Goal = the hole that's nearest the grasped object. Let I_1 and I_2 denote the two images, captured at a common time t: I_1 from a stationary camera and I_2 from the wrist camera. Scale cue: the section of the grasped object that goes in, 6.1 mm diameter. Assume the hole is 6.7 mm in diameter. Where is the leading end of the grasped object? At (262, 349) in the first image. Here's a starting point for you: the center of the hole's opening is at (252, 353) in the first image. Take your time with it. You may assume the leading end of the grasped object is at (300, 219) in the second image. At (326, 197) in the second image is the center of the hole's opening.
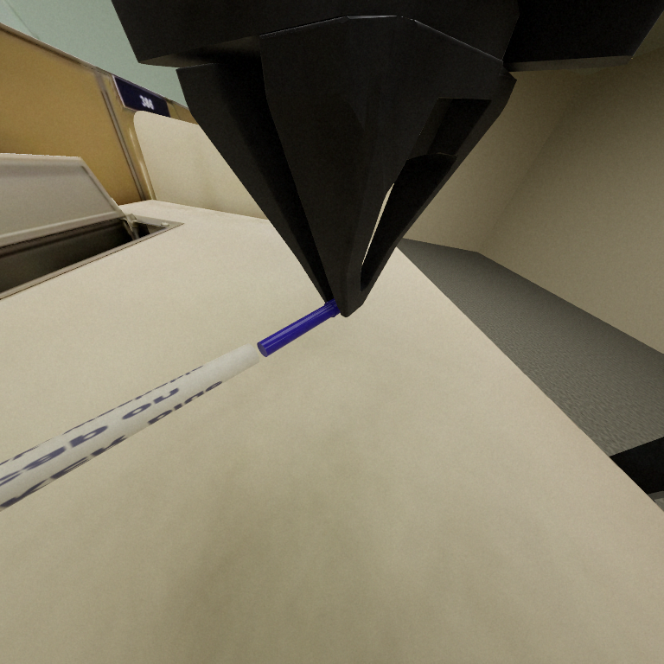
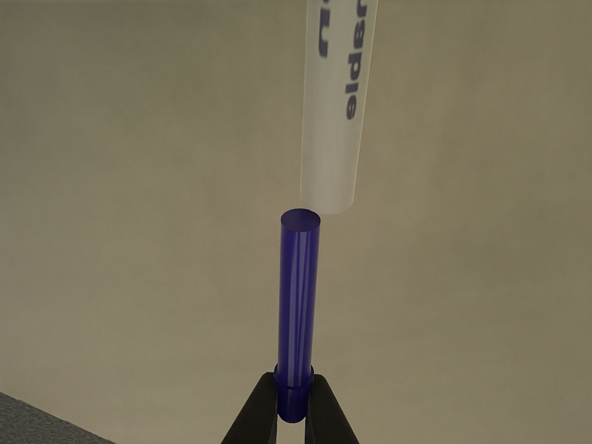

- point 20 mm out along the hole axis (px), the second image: (319, 286)
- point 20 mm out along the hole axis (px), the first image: (294, 331)
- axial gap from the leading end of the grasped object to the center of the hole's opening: 2 mm

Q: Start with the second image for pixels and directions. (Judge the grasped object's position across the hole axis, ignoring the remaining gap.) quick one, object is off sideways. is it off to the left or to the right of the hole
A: to the left

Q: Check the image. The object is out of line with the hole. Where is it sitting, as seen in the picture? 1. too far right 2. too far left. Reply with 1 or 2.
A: 2

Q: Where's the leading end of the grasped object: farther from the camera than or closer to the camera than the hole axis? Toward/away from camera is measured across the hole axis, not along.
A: closer

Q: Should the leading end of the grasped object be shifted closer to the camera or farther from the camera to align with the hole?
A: farther
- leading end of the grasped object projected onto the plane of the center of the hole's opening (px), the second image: (301, 211)
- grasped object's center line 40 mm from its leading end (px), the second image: (293, 383)

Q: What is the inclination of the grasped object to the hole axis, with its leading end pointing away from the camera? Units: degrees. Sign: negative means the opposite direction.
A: +4

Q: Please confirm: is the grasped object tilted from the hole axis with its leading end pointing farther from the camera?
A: yes
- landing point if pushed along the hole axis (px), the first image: (258, 352)
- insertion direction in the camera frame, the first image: [-0.63, 0.41, -0.66]
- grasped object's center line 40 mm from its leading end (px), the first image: (334, 307)
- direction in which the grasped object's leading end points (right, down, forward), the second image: [0.03, -0.80, -0.59]
